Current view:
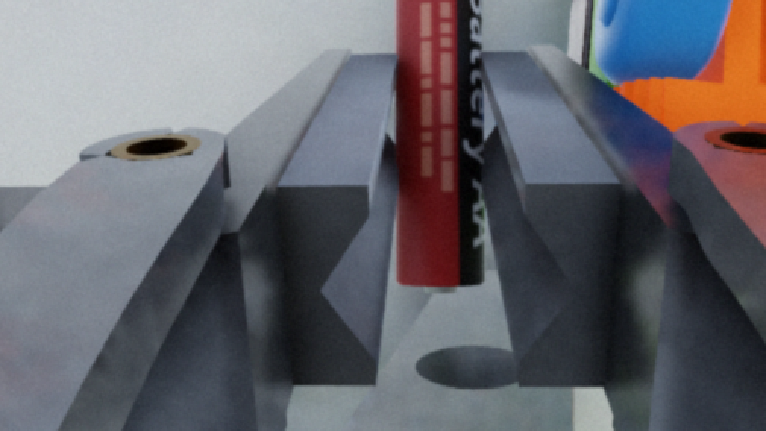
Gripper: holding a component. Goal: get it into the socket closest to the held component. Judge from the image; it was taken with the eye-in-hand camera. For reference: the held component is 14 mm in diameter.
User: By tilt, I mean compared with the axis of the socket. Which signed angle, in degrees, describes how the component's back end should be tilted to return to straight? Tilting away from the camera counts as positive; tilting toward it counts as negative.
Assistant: -12°
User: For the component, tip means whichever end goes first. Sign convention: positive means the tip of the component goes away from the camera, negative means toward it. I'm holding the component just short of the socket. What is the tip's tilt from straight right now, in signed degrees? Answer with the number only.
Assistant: -12
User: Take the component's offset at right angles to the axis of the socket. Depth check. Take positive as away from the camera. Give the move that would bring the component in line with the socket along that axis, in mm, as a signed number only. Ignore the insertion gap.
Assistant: +3
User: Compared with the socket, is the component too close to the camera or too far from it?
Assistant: Too close
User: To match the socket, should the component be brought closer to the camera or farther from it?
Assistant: Farther
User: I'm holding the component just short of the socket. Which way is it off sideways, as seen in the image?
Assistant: Left.
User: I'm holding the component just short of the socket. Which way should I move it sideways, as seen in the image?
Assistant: Right.
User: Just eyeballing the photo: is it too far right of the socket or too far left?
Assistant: It's too far left.
